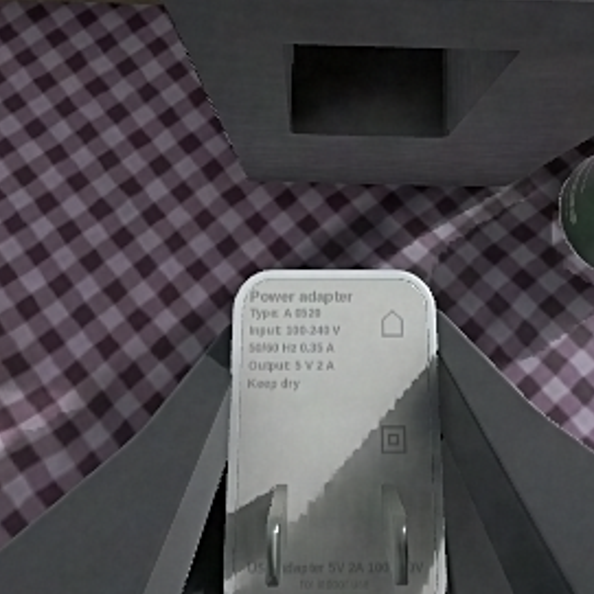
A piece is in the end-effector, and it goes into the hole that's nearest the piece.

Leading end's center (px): (332, 277)
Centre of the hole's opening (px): (381, 101)
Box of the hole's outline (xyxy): [281, 43, 521, 138]
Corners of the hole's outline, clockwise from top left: (281, 43), (521, 50), (446, 138), (290, 134)
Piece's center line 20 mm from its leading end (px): (332, 413)
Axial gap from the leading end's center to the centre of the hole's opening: 24.3 mm
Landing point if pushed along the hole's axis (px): (334, 128)
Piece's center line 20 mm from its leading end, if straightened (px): (329, 413)

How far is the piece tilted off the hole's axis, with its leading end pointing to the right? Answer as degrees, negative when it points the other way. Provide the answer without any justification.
-1

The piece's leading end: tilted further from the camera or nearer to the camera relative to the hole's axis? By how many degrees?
1° further

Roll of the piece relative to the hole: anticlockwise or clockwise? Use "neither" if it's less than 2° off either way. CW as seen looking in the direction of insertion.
neither

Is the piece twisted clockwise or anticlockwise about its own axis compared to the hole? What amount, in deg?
1° anticlockwise

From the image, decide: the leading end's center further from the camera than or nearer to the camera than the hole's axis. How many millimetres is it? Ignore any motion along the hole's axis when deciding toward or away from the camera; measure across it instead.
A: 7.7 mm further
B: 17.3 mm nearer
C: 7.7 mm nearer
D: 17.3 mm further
D

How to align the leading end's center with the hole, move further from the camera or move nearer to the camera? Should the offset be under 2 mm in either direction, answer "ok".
Nearer
